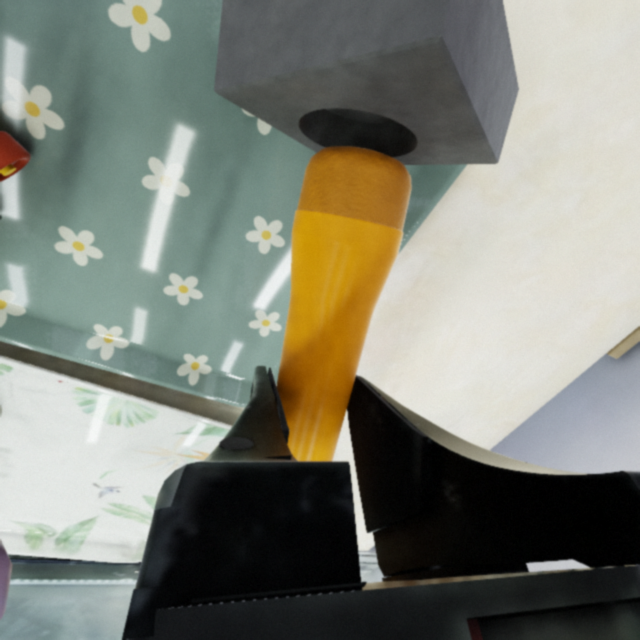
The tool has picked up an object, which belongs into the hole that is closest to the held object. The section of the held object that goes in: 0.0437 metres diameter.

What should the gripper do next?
Shift the object 3.8 mm to the left. Then push it straight in.

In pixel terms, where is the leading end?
x=363, y=155

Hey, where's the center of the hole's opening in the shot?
x=357, y=137

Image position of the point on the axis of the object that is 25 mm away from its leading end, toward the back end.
x=349, y=219

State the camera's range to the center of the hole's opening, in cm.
14.5 cm

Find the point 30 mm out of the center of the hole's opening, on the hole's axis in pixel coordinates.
x=342, y=215

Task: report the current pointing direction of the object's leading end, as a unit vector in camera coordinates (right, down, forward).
[0.20, -0.95, -0.24]

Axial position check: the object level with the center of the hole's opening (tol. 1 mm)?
no

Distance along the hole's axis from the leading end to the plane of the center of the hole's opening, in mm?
6.0 mm

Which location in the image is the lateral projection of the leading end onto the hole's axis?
x=354, y=153

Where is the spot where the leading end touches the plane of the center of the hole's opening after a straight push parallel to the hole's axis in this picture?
x=366, y=138
